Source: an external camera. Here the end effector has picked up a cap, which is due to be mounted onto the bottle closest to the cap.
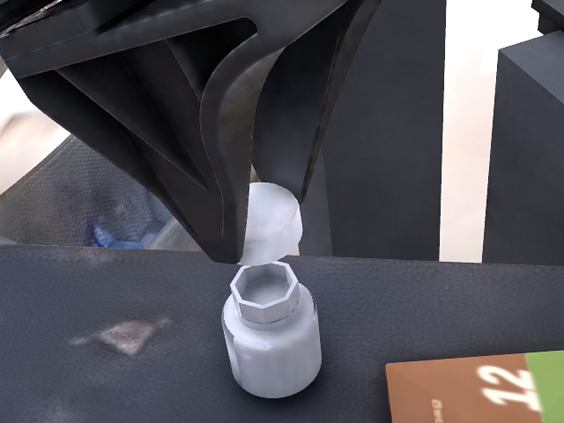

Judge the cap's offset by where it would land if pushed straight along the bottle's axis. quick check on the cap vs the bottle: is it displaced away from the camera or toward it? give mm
toward the camera, 1 mm
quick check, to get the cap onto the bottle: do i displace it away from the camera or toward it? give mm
away from the camera, 1 mm
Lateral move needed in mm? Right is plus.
-1 mm
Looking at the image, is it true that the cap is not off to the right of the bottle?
No
